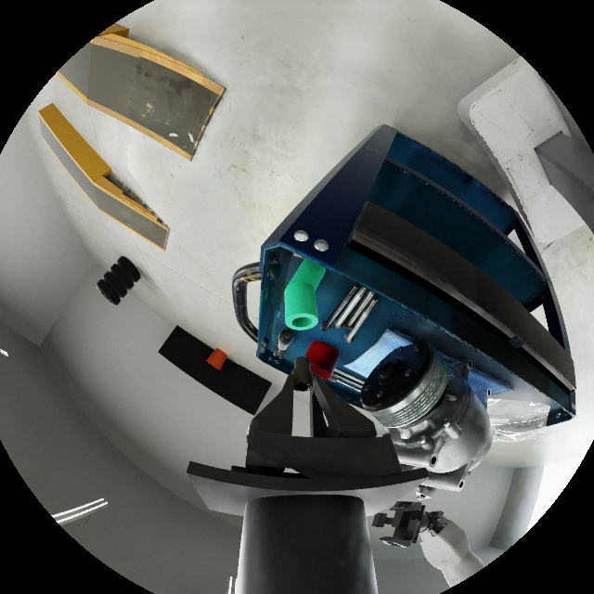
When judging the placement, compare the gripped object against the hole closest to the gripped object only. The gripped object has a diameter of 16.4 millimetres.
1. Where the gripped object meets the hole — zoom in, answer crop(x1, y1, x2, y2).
crop(230, 270, 350, 390)
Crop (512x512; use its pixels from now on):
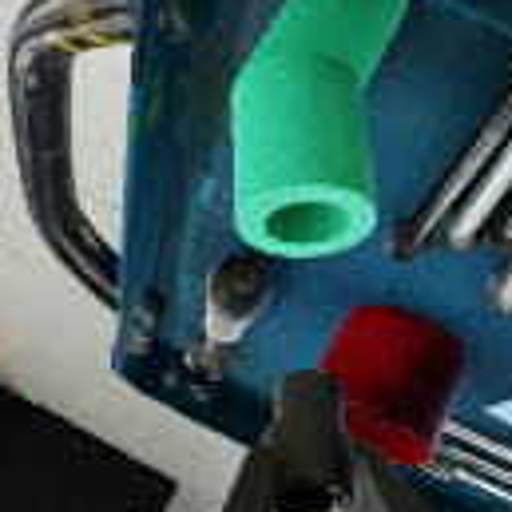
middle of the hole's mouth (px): (307, 223)
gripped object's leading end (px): (310, 384)
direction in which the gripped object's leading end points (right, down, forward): [0.04, -0.67, 0.74]
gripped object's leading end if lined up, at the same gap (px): (319, 379)
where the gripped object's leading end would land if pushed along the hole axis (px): (299, 230)
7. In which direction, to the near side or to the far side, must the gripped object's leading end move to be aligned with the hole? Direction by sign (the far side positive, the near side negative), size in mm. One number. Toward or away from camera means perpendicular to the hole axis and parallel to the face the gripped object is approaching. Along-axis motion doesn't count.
-2.5
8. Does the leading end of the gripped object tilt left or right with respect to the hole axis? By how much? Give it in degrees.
right, 5 degrees
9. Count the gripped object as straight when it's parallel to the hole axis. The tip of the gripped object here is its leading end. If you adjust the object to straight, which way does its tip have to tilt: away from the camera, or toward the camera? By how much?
Toward the camera, 12 degrees
